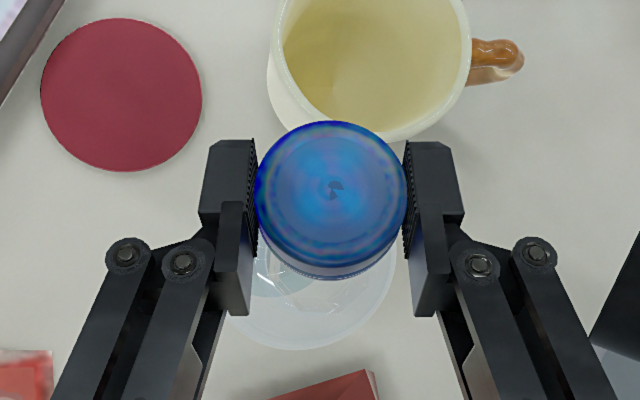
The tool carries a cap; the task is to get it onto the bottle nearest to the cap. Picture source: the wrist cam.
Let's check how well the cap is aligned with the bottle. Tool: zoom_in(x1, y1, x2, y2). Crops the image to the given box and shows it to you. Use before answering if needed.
zoom_in(80, 20, 460, 400)
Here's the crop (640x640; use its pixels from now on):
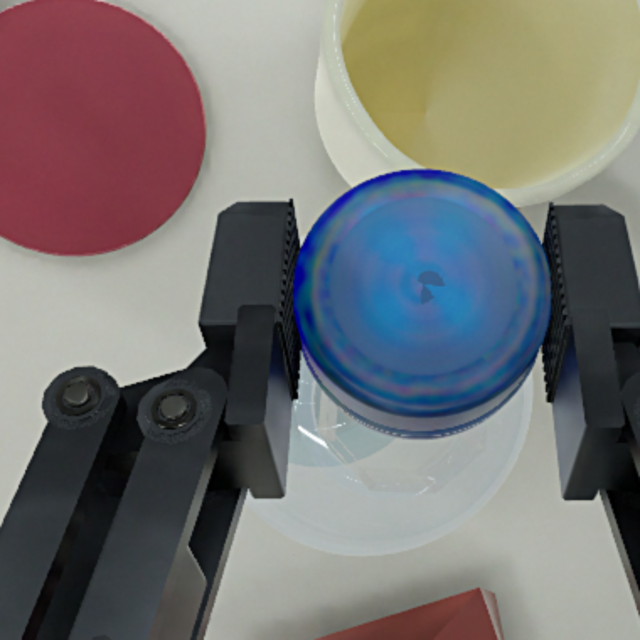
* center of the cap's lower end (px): [418, 323]
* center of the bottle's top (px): [409, 411]
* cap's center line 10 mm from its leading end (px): [421, 301]
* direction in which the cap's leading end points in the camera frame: [-0.01, 0.29, 0.96]
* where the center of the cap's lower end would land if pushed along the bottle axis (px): [400, 322]
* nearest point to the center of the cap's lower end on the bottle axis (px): [429, 423]

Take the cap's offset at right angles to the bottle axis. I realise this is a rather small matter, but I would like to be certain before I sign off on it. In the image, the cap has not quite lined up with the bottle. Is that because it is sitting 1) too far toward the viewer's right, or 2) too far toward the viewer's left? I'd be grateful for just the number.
2

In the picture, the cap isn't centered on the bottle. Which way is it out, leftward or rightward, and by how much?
Leftward, 1.5 mm

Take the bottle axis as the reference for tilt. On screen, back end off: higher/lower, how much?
Higher, 16°

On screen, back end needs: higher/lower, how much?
Lower, 16°

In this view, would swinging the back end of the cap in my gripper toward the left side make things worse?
Yes

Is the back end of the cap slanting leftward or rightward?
It slants leftward.

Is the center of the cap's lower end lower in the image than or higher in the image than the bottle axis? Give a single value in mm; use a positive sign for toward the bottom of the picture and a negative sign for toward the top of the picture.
-13.3
